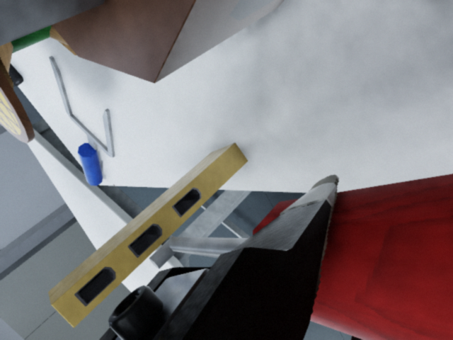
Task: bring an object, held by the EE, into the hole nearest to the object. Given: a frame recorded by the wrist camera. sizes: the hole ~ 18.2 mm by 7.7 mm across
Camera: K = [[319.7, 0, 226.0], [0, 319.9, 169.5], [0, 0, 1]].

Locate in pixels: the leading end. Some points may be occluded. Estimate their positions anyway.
(165, 251)
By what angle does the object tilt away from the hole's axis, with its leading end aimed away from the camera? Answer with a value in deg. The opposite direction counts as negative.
6
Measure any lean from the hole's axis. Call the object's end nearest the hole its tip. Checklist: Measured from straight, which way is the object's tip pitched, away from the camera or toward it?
The tip is pitched 6° away from the camera.
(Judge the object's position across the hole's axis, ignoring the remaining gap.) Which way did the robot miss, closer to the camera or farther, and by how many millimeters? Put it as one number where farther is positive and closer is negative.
+4.5 mm
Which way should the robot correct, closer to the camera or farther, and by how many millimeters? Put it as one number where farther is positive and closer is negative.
-4.5 mm
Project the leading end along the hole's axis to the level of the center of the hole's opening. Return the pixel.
(152, 248)
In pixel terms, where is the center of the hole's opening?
(146, 239)
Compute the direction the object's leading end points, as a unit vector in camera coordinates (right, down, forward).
[-0.43, 0.18, 0.88]
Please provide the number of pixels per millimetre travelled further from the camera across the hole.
1.7
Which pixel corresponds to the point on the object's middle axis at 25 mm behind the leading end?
(179, 253)
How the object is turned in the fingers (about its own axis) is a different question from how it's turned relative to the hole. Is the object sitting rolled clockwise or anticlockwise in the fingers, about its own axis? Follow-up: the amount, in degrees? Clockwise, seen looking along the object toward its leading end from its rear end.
0 degrees
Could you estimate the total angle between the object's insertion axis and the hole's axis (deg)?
6
